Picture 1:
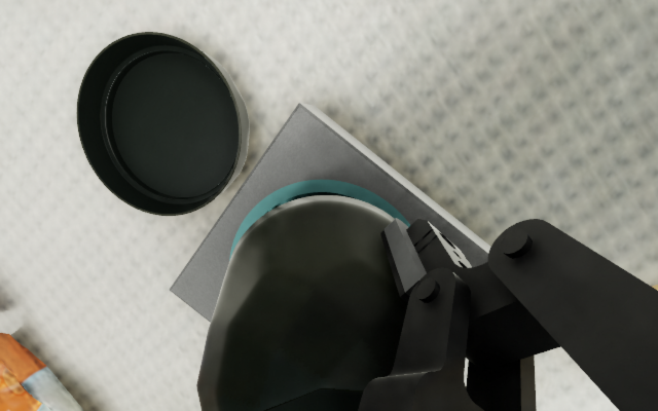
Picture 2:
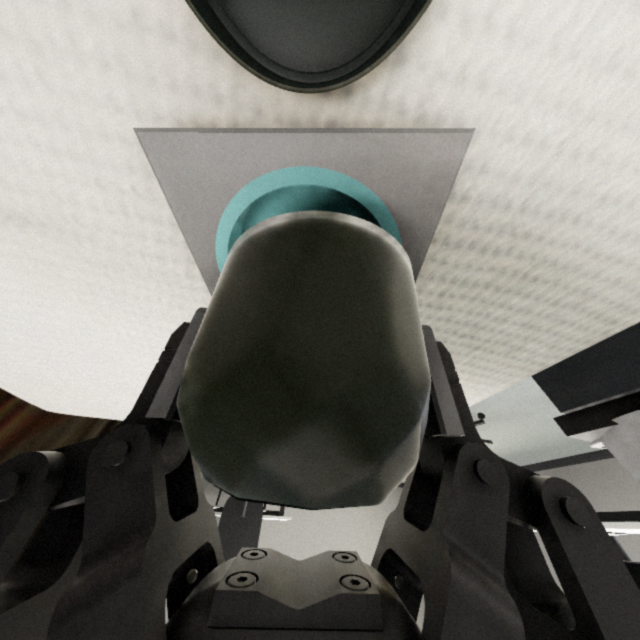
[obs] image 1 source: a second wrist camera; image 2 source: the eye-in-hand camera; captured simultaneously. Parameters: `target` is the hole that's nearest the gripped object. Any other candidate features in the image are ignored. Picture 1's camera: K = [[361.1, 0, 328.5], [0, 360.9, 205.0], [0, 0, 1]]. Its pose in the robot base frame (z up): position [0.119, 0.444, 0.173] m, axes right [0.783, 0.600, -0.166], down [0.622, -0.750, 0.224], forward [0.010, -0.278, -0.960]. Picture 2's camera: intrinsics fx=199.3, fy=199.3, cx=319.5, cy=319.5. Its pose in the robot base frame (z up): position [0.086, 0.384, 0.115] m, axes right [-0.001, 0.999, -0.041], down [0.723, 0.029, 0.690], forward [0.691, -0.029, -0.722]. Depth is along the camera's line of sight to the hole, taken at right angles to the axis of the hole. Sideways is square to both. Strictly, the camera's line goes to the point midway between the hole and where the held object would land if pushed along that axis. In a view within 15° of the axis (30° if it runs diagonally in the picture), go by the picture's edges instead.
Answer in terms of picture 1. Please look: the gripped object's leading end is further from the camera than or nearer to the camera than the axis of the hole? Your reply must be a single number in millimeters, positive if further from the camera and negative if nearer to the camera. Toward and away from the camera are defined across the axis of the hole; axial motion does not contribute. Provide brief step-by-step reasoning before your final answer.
Picture 1: leading end at x=326, y=285, hole at x=325, y=280
Picture 2: leading end at x=318, y=293, hole at x=309, y=277
Let g be the gap along the axis, d the offset away from picture 1's camera, and s the offset to the right in picture 1
s ≈ 1.0 mm
In picture 1 it looks 1.5 mm out along the axis: 0.45 g + 0.89 d - 0.01 s = 1.5
In picture 2 it looks 5.2 mm across the axis (right is positive): -0.89 d + 0.45 s = 5.2
Solving: g = 13.9 mm, d = -5.3 mm
Answer: -5.3

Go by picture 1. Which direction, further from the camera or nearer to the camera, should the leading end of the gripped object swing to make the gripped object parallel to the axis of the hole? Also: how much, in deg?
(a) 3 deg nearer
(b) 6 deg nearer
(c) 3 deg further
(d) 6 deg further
d

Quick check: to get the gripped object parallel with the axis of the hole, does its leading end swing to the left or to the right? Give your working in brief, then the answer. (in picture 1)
Leading end at x=326, y=285
50 mm back along its center line: x=332, y=399
If it were straight, that would be at x=292, y=369
The difference has a component of 49.3 px to the right
At about 3.83 px/mm, that's 49.3 / 3.83 = 12.9 mm
Its tail end leans asin(12.9 / 50) = 15° that way, so its leading end points to the left
Answer: right
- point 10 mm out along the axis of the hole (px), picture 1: x=321, y=290
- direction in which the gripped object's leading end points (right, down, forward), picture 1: [-0.04, -0.41, 0.91]
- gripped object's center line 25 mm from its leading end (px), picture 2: x=314, y=346
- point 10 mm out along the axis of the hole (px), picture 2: x=307, y=289
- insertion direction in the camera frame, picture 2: [0.04, -0.69, 0.72]
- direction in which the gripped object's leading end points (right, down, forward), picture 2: [0.07, -0.86, 0.50]
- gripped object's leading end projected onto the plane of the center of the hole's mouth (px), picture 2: x=319, y=277
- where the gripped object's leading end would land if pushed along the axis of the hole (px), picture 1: x=331, y=271
